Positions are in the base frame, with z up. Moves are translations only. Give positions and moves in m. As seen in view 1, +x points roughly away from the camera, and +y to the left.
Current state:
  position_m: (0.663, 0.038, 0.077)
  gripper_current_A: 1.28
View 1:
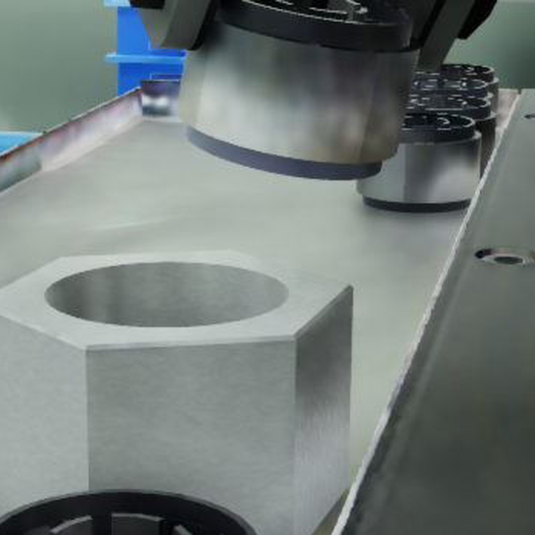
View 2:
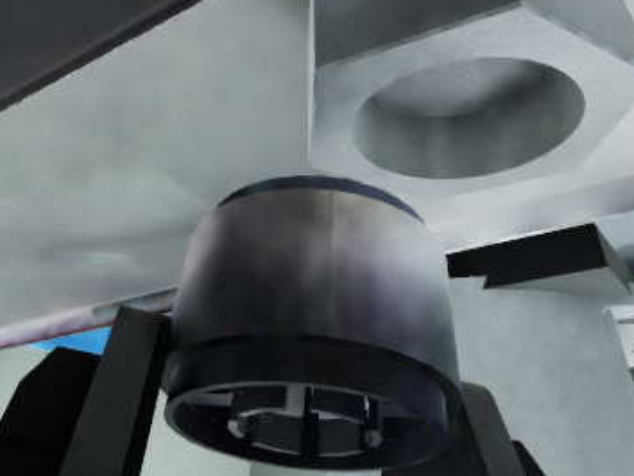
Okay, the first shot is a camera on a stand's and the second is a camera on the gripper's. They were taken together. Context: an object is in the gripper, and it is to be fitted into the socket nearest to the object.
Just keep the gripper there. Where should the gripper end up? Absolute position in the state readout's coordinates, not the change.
(0.663, 0.038, 0.077)

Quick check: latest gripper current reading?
1.28 A

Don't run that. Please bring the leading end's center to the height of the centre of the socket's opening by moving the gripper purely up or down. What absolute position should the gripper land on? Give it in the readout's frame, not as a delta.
(0.663, 0.038, 0.058)
